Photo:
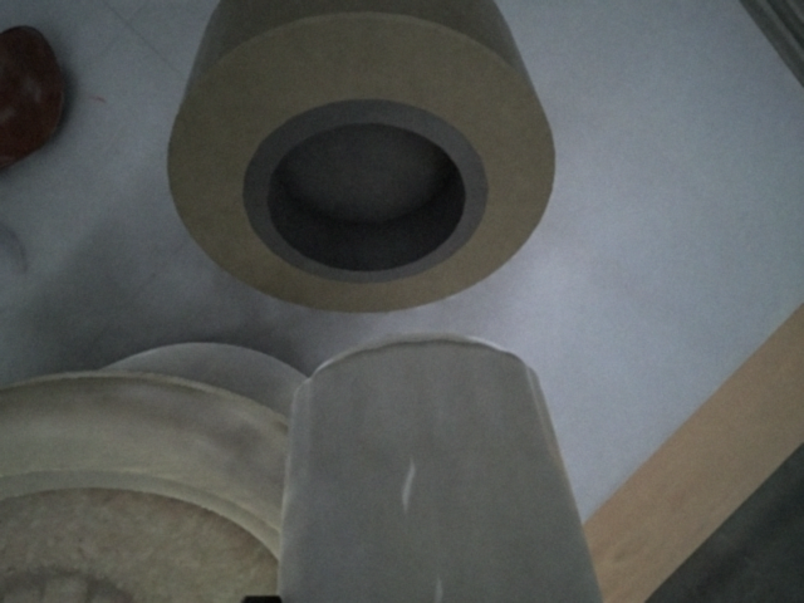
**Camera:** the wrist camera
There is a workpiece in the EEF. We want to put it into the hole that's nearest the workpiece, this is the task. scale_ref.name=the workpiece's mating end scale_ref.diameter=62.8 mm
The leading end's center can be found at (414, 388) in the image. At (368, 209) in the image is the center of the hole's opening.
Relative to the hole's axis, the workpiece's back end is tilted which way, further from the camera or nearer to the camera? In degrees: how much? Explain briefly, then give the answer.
If it were straight, the workpiece would be seen about 64° from end-on
It's seen about 65° from end-on
Its back end leans 65 - 64 = 1° further from the camera, so its leading end points nearer to the camera
So: 1° further
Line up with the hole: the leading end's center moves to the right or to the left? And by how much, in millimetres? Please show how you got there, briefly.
Leading end at (414, 388), hole at (368, 209)
Gap along the axis ≈ 67.1 mm
Pushed straight in, it lands at (396, 207)
Its miss has a component of 28.9 px to the right
Scale that way ≈ 2.96 px/mm
Offset = 28.9 / 2.96 = 9.8 mm
So: 9.8 mm left
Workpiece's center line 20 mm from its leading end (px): (422, 465)
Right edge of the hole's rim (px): (465, 202)
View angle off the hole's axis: 43°
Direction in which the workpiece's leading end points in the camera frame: [-0.08, -0.81, 0.58]
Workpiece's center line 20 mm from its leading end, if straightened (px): (422, 465)
